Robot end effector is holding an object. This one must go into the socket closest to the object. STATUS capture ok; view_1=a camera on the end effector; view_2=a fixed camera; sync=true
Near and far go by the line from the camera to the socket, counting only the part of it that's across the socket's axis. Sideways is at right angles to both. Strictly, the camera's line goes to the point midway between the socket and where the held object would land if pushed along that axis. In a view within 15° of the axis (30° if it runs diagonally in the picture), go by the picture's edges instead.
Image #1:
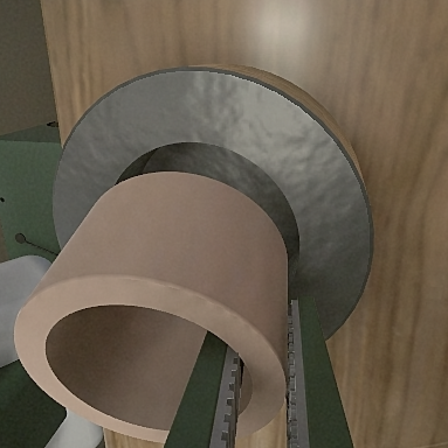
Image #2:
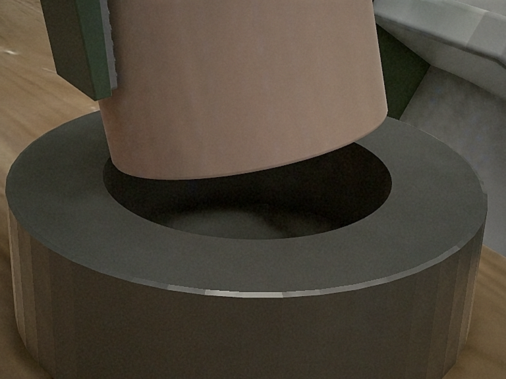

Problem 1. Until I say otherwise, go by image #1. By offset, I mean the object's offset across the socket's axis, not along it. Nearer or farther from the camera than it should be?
farther

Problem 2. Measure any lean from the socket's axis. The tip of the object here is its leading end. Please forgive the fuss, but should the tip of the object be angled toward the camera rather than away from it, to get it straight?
No

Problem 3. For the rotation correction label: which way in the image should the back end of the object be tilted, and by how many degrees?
Left, 12°

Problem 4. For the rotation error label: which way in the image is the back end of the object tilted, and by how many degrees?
Right, 12°
